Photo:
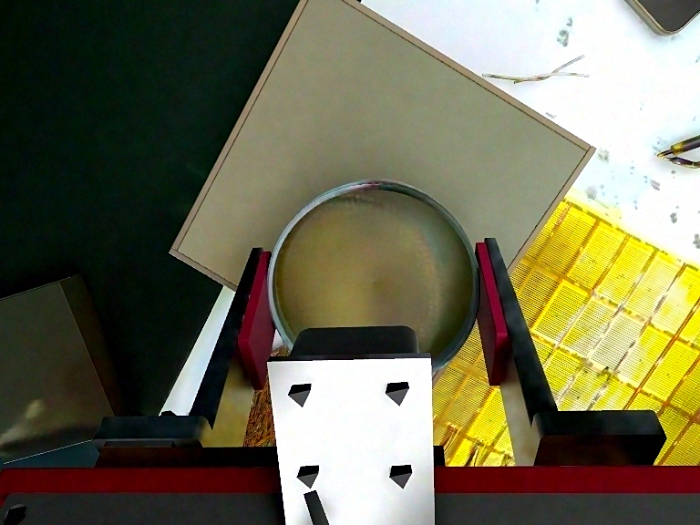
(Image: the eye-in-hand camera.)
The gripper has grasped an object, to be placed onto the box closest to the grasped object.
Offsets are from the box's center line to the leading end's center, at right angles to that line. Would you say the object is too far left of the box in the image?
No

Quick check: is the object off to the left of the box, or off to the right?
It's off to the right.

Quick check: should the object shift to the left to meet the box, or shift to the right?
It should shift to the left.

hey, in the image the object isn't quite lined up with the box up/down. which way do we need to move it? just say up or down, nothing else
up
